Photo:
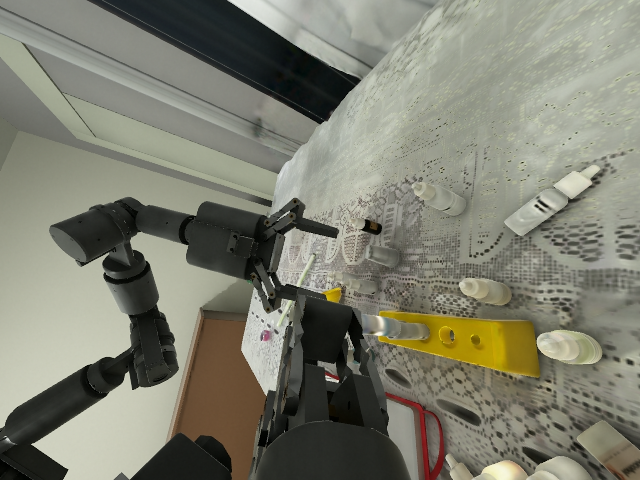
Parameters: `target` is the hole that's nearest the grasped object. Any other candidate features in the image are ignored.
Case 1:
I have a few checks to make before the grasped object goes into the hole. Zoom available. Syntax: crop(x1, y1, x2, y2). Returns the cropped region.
crop(340, 290, 480, 430)
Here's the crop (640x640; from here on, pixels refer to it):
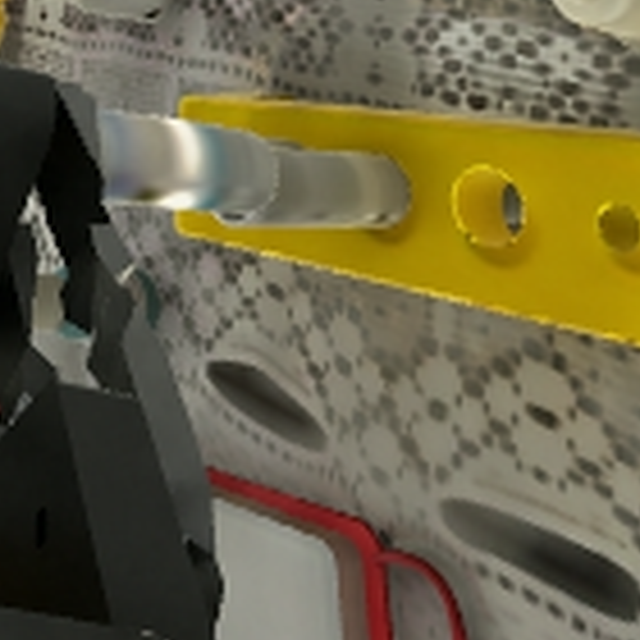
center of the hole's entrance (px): [487, 206]
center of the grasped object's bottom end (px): [261, 173]
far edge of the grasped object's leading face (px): [239, 172]
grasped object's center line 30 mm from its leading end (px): [128, 158]
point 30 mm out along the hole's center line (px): [397, 199]
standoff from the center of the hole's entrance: 66.2 mm
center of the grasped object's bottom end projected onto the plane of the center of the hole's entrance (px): [473, 192]
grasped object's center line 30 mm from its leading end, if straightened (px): [143, 163]
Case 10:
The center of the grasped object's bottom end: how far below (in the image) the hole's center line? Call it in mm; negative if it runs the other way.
-2.8
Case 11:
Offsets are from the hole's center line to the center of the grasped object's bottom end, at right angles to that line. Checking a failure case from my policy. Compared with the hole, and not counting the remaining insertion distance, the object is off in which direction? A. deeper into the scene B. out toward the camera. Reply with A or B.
A
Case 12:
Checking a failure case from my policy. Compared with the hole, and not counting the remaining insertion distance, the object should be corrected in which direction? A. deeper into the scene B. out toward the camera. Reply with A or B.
B
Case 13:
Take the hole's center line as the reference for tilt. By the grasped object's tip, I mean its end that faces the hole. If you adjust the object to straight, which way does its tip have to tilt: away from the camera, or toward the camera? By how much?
Away from the camera, 9 degrees
